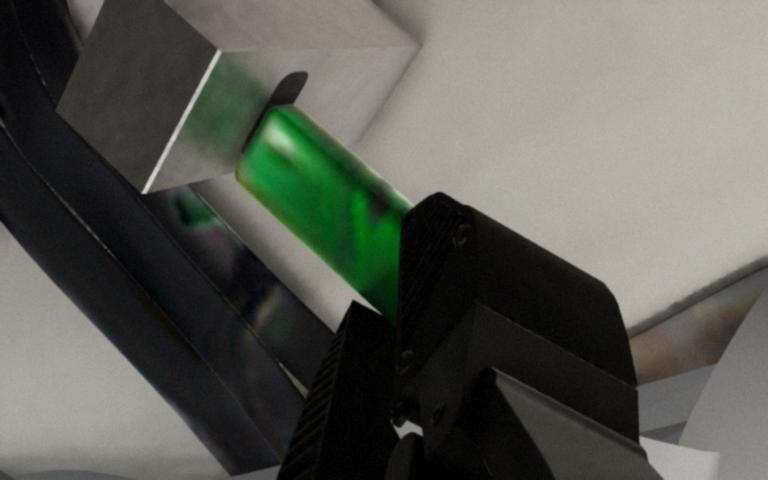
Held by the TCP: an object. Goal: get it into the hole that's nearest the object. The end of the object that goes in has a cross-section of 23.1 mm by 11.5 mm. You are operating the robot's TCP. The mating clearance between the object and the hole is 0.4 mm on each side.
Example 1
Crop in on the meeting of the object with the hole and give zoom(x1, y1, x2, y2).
zoom(100, 0, 440, 340)
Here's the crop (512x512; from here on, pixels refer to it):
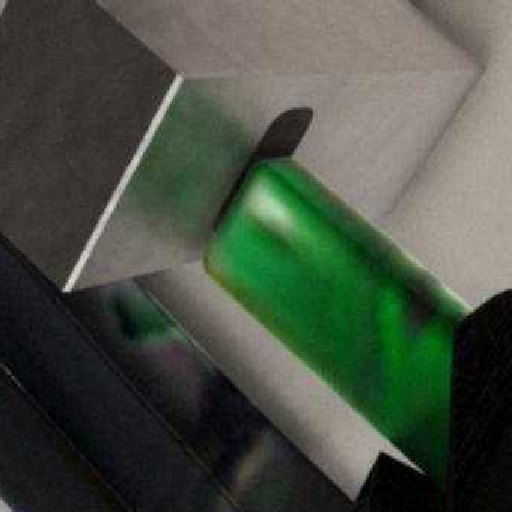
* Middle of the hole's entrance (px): (263, 170)
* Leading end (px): (239, 206)
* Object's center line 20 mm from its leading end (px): (329, 288)
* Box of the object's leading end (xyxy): [197, 150, 282, 260]
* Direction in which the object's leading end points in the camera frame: [-0.72, -0.65, 0.25]
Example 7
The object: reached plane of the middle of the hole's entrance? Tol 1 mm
Yes
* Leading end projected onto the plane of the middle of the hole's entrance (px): (237, 204)
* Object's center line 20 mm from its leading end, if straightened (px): (331, 289)
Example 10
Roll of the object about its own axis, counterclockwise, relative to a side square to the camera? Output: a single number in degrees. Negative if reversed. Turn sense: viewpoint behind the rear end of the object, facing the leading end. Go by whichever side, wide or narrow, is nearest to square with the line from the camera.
29
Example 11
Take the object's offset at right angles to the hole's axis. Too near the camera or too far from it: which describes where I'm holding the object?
Too far from it.
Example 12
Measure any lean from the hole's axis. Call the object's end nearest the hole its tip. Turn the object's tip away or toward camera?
toward
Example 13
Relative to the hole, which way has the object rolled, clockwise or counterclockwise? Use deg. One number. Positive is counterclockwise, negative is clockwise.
1
